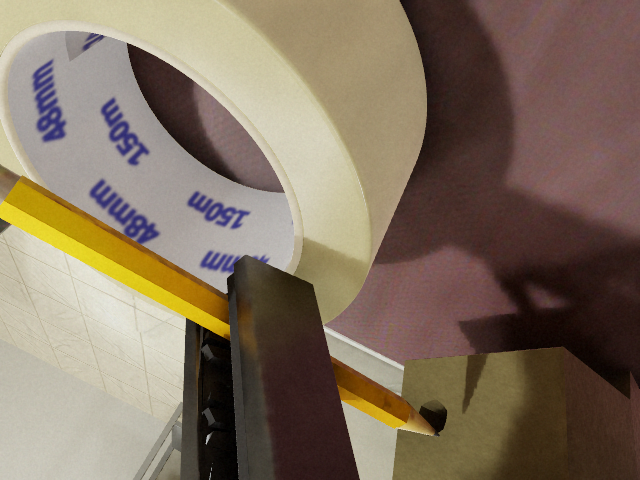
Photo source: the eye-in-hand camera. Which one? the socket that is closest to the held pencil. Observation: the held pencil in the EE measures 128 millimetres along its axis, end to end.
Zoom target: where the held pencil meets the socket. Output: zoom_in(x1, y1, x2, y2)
zoom_in(340, 300, 520, 480)
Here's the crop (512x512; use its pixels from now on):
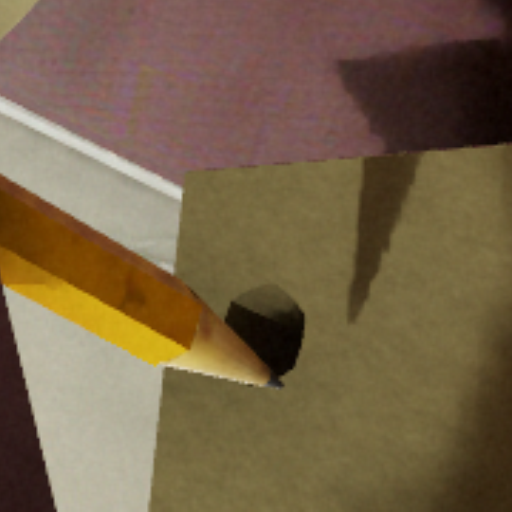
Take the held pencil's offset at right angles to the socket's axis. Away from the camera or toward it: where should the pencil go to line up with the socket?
Away from it
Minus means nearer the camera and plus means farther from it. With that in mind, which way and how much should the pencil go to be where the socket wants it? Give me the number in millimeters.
+9.9 mm
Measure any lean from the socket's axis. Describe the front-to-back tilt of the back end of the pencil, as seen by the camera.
Leaning away from the camera
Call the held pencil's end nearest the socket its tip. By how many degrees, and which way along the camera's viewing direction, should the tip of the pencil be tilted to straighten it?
4.9° away from the camera
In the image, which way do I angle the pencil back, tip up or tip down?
Tip up
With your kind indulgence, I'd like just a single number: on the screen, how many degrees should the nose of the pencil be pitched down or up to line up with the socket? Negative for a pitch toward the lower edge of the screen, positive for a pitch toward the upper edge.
+3.7°
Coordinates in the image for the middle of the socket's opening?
(261, 333)
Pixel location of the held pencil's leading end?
(281, 385)
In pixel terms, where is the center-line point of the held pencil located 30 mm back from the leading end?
(71, 268)
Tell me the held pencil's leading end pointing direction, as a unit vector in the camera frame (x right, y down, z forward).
[0.71, 0.52, 0.48]
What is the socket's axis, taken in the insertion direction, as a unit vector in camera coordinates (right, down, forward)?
[0.69, 0.46, 0.56]
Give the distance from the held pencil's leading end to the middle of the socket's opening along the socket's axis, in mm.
7.9 mm
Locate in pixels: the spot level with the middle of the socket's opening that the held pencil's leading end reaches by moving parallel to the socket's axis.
(325, 405)
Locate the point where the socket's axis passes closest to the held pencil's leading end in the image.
(217, 313)
